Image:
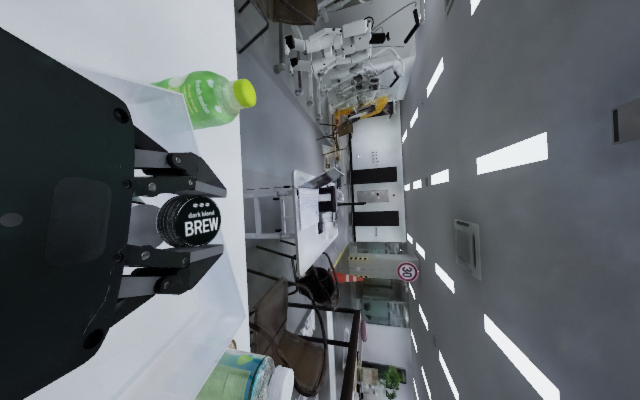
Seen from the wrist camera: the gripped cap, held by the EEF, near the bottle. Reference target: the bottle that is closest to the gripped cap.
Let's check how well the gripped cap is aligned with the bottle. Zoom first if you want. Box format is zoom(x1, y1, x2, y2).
zoom(60, 160, 220, 320)
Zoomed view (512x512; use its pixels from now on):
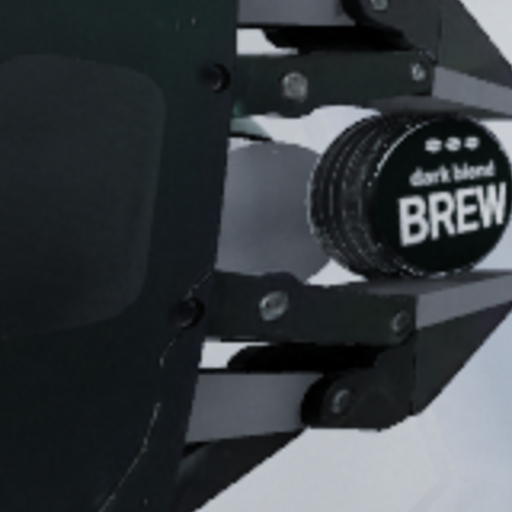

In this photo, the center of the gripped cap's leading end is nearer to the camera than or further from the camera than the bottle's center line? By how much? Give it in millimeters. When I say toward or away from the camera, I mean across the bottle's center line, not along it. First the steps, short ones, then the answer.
Leading end at [394, 194], bottle at [274, 217]
Gap along the axis ≈ 20.0 mm
Pushed straight on, it lands at [329, 196]
Its miss has a component of 53.1 px further from the camera
Scale that way ≈ 4.7 px/mm
Offset = 53.1 / 4.7 = 11.3 mm
So: 11.3 mm further

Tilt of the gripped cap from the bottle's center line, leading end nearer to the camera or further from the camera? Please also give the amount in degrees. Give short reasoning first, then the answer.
If it were straight, the gripped cap would be seen about 40° from end-on
It's seen about 36° from end-on
Its back end leans 40 - 36 = 4° nearer to the camera, so its leading end points further from the camera
So: 4 deg further

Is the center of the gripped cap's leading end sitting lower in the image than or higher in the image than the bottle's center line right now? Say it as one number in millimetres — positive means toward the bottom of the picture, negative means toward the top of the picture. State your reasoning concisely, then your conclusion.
Leading end at [394, 194], bottle at [274, 217]
Gap along the axis ≈ 20.0 mm
Pushed straight on, it lands at [329, 196]
Its miss has a component of 20.3 px toward the top of the picture
Scale that way ≈ 4.38 px/mm
Offset = 20.3 / 4.38 = 4.6 mm
So: -4.6
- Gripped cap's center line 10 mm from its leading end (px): [426, 194]
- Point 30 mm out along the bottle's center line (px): [380, 216]
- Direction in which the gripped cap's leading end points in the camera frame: [-0.95, 0.04, 0.31]
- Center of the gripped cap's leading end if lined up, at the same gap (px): [343, 216]
